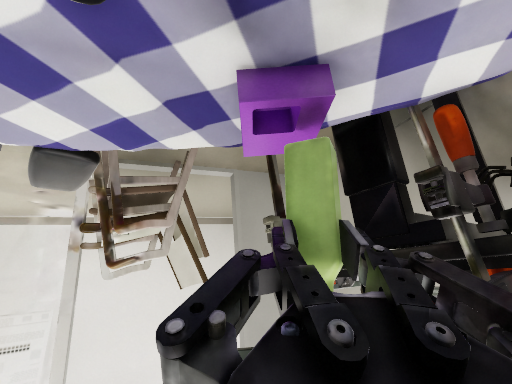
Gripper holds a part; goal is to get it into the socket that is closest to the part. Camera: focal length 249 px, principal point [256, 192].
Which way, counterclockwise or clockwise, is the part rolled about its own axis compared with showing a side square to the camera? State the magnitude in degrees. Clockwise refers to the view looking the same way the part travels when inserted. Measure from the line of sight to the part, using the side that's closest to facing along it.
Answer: 12.5° counterclockwise
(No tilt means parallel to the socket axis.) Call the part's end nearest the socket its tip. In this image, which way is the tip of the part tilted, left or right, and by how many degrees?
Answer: Right, 5.7 degrees
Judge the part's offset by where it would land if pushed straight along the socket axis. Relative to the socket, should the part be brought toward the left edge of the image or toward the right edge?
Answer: It should be brought toward the left edge.
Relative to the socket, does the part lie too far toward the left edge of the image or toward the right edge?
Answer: It lies too far toward the right edge.
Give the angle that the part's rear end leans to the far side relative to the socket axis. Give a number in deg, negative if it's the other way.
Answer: +4.3
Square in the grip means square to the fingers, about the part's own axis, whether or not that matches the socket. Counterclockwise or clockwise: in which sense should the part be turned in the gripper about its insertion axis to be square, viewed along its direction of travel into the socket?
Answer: Clockwise
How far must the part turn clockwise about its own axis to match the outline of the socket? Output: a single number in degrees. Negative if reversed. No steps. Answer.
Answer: +26.5
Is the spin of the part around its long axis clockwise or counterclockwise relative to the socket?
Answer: counterclockwise
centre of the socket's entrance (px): [275, 121]
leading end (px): [310, 146]
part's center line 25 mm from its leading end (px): [312, 180]
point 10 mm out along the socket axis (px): [276, 133]
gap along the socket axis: 24.2 mm
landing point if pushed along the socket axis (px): [305, 118]
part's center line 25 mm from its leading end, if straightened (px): [316, 178]
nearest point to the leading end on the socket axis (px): [278, 150]
